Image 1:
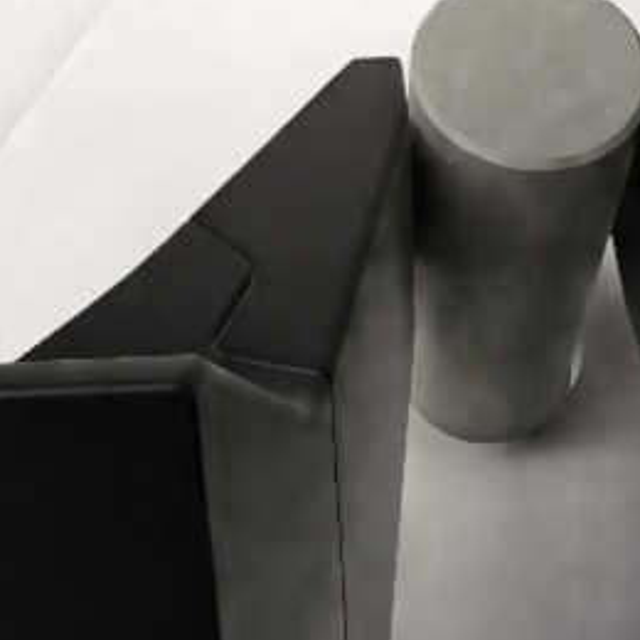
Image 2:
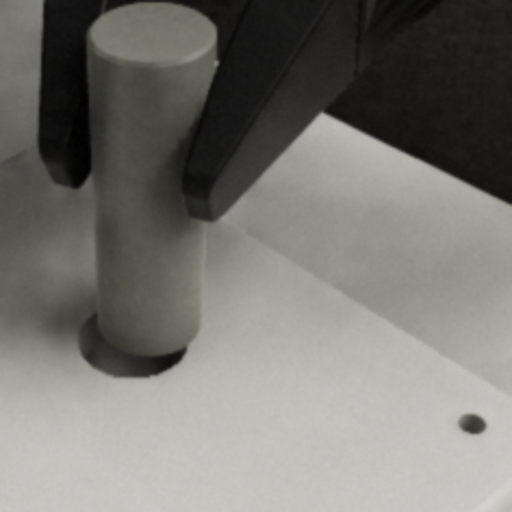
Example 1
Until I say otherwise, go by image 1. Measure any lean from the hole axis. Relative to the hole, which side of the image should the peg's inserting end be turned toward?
Left
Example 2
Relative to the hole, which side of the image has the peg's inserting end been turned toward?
Right
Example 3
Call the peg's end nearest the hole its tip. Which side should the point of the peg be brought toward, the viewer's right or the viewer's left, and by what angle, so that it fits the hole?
The viewer's left, 2°
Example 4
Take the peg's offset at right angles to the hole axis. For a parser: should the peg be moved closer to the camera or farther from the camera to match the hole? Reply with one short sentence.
It should be moved farther from the camera.
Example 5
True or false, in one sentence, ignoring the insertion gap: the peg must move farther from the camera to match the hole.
True, it must move farther from the camera.
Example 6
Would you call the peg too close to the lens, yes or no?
Yes
